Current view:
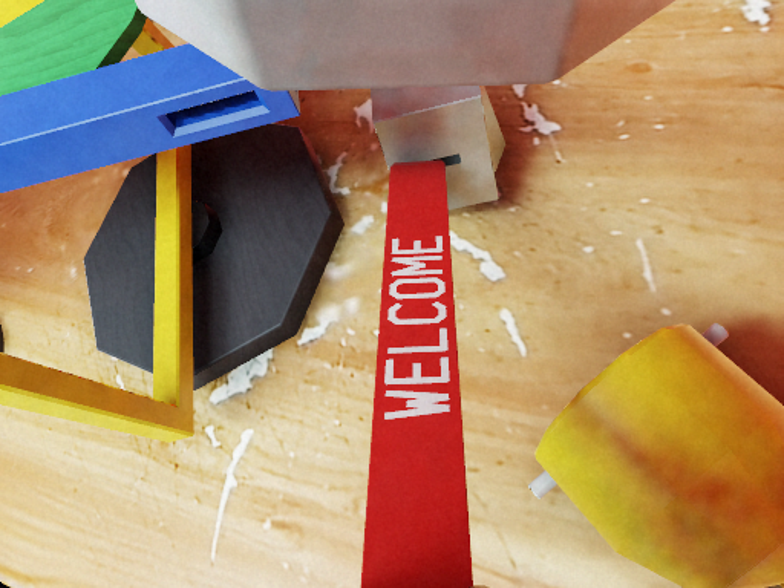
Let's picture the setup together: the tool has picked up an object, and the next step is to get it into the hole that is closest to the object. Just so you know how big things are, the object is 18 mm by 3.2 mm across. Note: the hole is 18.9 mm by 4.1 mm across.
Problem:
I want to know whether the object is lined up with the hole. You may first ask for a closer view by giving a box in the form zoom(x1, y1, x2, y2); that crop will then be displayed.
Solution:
zoom(280, 90, 550, 360)
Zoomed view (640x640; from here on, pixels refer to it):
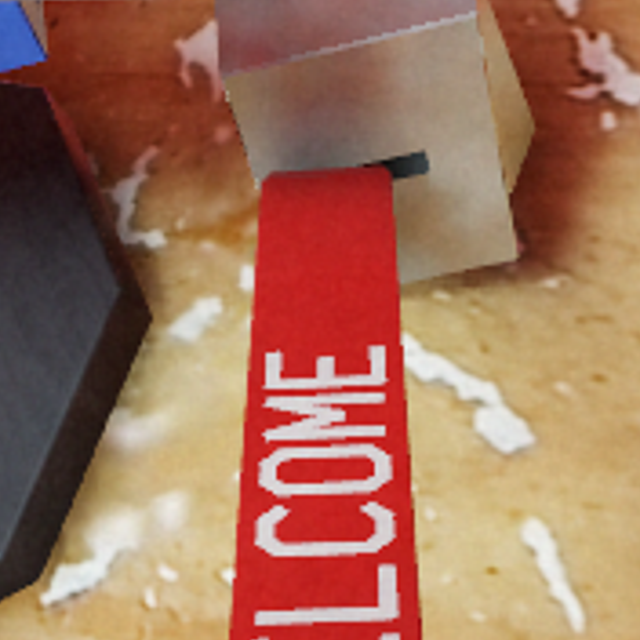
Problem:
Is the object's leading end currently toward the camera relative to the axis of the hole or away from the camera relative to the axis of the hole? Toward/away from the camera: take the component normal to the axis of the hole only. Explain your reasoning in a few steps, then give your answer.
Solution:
Leading end at [326, 172], hole at [362, 176]
Gap along the axis ≈ 0.6 mm
Pushed straight in, it lands at [326, 169]
Its miss has a component of 11.6 px toward the camera
Scale that way ≈ 5.52 px/mm
Offset = 11.6 / 5.52 = 2.1 mm
Final answer: toward
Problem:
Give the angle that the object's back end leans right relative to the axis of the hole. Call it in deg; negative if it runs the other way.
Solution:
-3
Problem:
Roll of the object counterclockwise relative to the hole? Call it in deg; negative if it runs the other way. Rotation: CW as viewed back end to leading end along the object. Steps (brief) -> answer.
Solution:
Across its leading end, its midline runs from [266, 176] to [386, 169]
Matched to the hole, that would run from [268, 185] to [385, 160]
So it's rolled about 9° clockwise
Final answer: -9
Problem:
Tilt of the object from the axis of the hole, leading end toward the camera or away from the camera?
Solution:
away
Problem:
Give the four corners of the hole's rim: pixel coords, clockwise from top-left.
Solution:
[294, 180], [426, 150], [430, 172], [300, 202]
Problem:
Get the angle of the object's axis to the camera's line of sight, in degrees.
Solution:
28°
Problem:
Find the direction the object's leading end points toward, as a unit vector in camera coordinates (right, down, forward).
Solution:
[0.03, -0.64, 0.77]
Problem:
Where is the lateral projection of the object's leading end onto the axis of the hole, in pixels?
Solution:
[362, 179]
